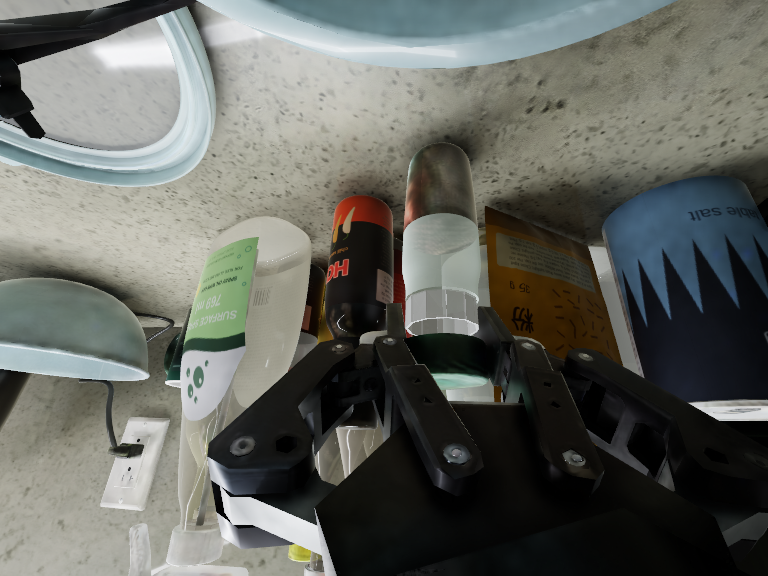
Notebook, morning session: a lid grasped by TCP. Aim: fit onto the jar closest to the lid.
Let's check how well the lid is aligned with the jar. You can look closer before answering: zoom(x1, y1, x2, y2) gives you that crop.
zoom(350, 240, 490, 380)
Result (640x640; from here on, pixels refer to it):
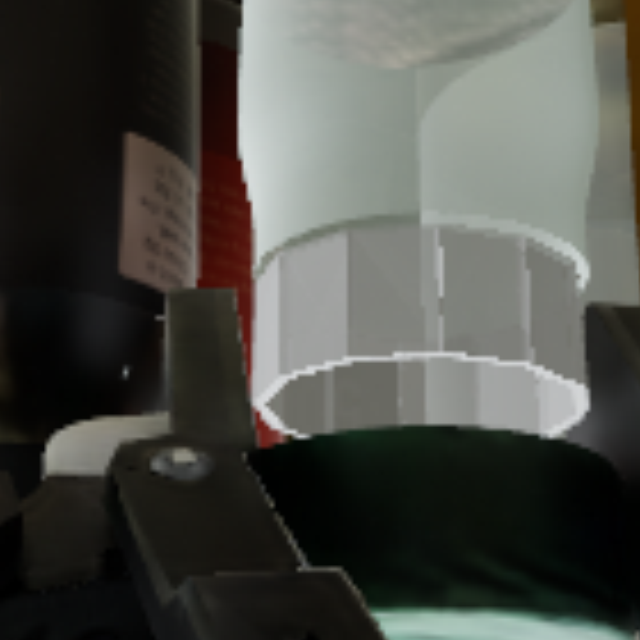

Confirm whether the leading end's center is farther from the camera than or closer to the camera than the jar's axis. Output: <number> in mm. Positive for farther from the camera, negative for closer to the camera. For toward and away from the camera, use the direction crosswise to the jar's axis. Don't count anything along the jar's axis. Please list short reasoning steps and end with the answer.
Leading end at (414, 483), jar at (420, 408)
Gap along the axis ≈ 9.2 mm
Pushed straight on, it lands at (412, 399)
Its miss has a component of 9.3 px closer to the camera
Scale that way ≈ 2.89 px/mm
Offset = 9.3 / 2.89 = 3.2 mm
Final answer: -3.2

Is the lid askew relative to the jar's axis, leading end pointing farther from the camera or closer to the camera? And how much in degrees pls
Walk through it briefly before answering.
If it were straight, the lid would be seen about 75° from end-on
It's seen about 74° from end-on
Its tail end leans 75 - 74 = 1° closer to the camera, so its leading end points farther from the camera
Final answer: 1° farther

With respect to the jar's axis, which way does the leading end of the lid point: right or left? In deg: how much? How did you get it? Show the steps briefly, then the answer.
Leading end at (414, 483)
10 mm back along its center line: (420, 580)
If it were straight, that would be at (417, 580)
The difference has a component of 3.0 px right
At about 9.99 px/mm, that's 3.0 / 9.99 = 0.3 mm
Its tail end leans asin(0.3 / 10) = 2° that way, so its leading end points left
Final answer: 2° left

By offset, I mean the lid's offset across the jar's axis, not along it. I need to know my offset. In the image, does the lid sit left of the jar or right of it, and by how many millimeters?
Left of it, 0.8 mm

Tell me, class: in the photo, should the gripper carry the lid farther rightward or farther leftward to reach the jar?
It should carry it farther rightward.
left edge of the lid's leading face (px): (215, 489)
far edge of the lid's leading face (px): (416, 534)
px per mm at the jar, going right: 9.3
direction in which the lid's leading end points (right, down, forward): [0.02, -0.90, 0.43]
